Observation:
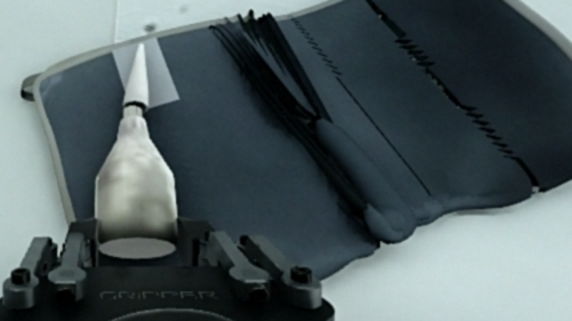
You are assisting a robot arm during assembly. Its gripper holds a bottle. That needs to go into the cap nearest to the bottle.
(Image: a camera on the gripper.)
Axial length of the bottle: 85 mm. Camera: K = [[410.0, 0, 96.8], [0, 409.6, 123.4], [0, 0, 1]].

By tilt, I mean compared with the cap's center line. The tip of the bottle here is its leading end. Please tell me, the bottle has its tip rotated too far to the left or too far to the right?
Too far to the left.
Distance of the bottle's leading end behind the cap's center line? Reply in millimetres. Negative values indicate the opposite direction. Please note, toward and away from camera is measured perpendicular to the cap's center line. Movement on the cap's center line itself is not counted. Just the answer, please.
+1.6
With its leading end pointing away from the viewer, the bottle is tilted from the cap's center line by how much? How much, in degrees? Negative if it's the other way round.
+2
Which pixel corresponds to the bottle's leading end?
(132, 110)
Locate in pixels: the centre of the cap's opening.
(135, 107)
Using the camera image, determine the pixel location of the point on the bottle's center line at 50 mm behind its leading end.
(134, 185)
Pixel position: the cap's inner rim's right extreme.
(146, 108)
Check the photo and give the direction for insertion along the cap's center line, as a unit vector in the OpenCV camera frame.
[0.12, -0.86, 0.50]
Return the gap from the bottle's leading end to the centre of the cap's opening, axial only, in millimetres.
1.5 mm
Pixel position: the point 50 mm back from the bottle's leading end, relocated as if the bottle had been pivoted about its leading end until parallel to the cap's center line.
(125, 185)
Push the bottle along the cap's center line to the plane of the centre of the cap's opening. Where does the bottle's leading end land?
(132, 108)
